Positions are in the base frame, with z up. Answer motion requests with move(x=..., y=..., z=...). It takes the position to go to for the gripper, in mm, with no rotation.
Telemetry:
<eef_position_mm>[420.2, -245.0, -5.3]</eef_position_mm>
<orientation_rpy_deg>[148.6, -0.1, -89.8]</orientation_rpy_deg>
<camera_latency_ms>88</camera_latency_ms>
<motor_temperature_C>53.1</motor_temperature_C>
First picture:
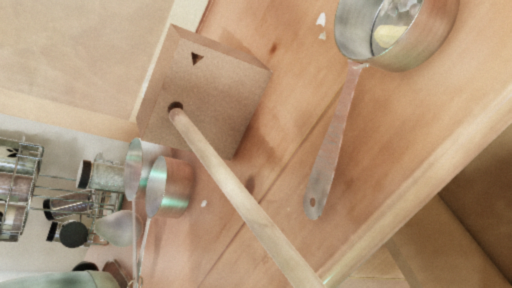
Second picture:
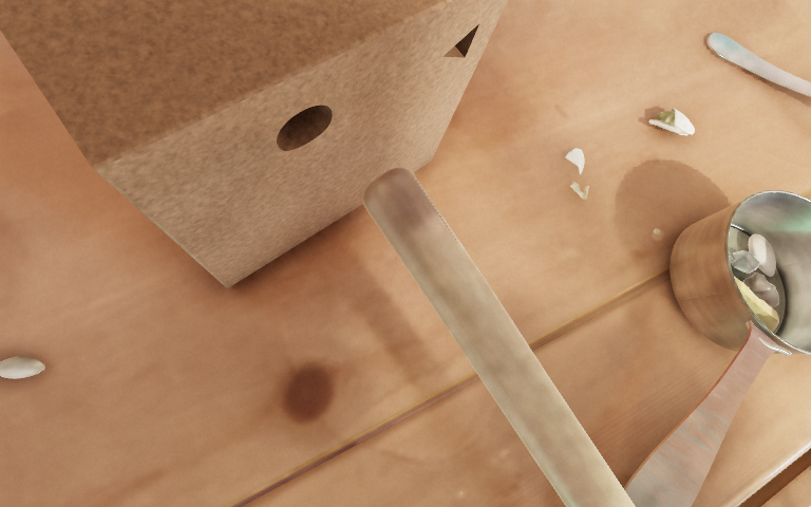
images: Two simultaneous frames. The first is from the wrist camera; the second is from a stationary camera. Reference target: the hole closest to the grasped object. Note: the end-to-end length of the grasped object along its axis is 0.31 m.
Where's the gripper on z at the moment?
-5.3 mm
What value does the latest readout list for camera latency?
88 ms
